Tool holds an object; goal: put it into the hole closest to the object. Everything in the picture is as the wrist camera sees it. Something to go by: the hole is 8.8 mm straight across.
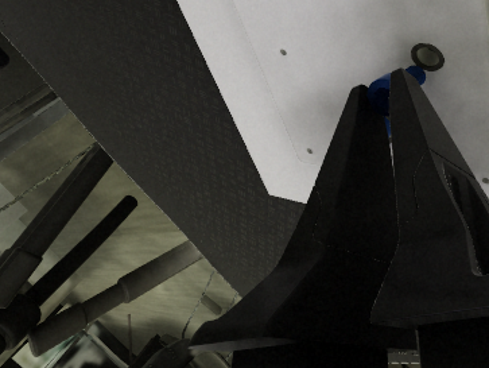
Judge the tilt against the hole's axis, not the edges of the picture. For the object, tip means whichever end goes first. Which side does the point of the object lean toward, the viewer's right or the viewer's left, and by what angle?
The viewer's right, 11.3°
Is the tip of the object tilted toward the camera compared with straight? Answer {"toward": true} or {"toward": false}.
{"toward": false}
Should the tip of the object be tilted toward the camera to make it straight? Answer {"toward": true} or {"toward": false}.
{"toward": true}
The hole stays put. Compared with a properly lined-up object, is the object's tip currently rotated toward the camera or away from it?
The tip is rotated 17.9° away from the camera.
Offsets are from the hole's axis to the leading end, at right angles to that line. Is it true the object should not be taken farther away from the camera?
Yes
